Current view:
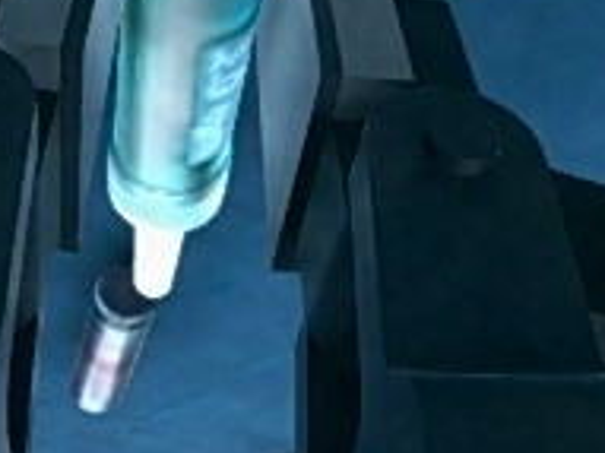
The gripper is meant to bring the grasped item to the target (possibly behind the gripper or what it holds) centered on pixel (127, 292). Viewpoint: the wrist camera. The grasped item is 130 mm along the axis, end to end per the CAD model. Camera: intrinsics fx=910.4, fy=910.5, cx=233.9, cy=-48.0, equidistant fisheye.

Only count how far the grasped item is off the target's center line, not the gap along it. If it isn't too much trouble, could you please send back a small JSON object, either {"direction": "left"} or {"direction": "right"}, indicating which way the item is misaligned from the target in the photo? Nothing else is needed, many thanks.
{"direction": "right"}
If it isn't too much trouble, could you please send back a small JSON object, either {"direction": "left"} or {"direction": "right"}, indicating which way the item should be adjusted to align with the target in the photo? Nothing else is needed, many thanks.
{"direction": "left"}
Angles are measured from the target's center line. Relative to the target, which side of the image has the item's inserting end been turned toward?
Right
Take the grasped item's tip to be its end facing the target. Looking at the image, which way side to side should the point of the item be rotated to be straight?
Left
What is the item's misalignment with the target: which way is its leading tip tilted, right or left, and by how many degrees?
Right, 5 degrees
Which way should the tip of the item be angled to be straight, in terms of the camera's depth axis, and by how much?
Toward the camera, 6°
